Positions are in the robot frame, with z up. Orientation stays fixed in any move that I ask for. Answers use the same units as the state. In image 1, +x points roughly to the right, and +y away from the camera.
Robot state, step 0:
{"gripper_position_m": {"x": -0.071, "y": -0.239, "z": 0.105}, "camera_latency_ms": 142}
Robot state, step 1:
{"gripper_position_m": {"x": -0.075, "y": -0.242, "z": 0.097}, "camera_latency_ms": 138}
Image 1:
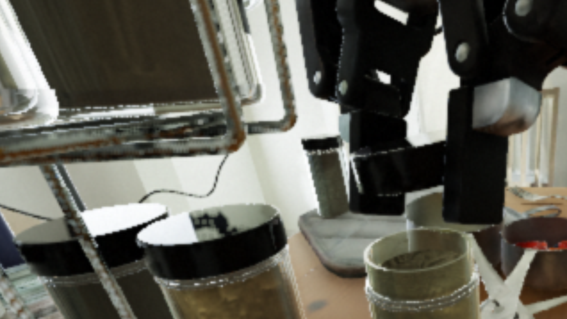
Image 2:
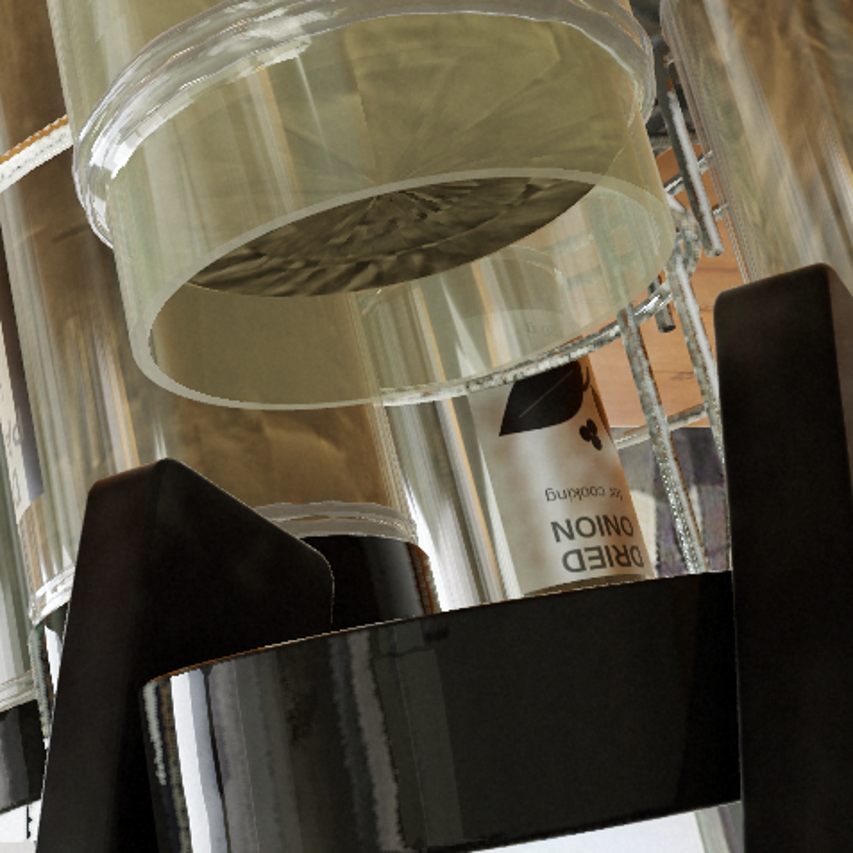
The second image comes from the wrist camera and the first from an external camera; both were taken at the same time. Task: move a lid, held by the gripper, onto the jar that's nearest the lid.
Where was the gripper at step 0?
{"x": -0.071, "y": -0.239, "z": 0.105}
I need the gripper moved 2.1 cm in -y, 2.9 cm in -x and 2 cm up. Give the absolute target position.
{"x": -0.104, "y": -0.263, "z": 0.117}
